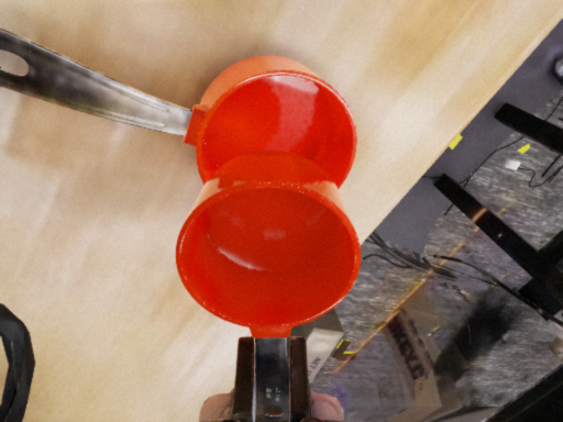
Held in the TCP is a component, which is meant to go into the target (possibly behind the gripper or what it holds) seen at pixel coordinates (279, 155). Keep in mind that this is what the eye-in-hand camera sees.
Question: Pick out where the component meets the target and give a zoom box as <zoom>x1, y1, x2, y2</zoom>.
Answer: <zoom>80, 0, 370, 290</zoom>
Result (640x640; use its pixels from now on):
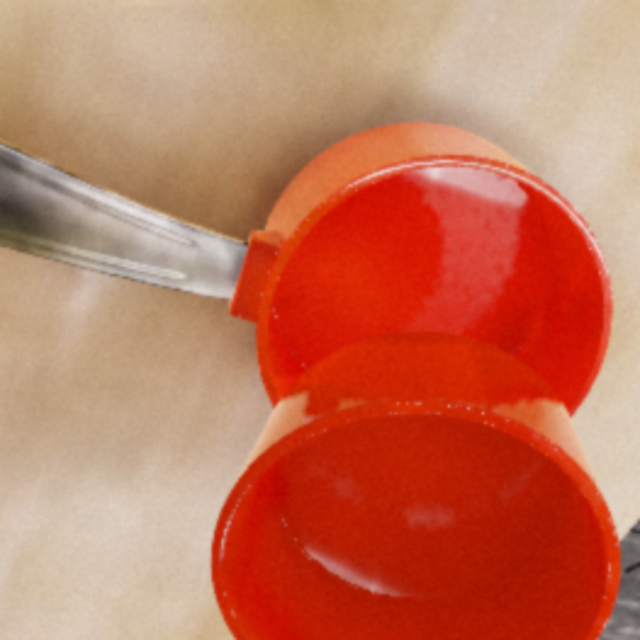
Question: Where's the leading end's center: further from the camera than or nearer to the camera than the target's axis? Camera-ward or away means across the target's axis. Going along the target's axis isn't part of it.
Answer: Further
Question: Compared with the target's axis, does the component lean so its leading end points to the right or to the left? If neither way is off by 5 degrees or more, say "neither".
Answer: Right
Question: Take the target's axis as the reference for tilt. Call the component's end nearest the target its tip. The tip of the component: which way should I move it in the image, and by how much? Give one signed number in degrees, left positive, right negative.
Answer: 9.3°
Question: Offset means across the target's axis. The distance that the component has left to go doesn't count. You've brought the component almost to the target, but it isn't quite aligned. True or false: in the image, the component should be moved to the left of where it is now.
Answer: False
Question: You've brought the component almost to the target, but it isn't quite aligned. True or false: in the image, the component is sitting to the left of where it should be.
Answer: True
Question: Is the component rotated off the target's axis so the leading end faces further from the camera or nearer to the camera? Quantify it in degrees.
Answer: 8.4 degrees further
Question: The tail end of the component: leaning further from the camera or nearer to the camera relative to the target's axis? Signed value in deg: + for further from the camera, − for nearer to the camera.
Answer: -8.4
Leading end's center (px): [421, 478]
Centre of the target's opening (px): [441, 342]
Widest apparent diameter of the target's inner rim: 344 px
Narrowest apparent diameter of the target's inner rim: 306 px
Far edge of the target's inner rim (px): [487, 470]
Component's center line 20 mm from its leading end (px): [419, 539]
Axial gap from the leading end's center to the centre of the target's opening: 24 mm
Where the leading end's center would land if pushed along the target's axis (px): [400, 415]
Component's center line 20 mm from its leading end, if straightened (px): [443, 545]
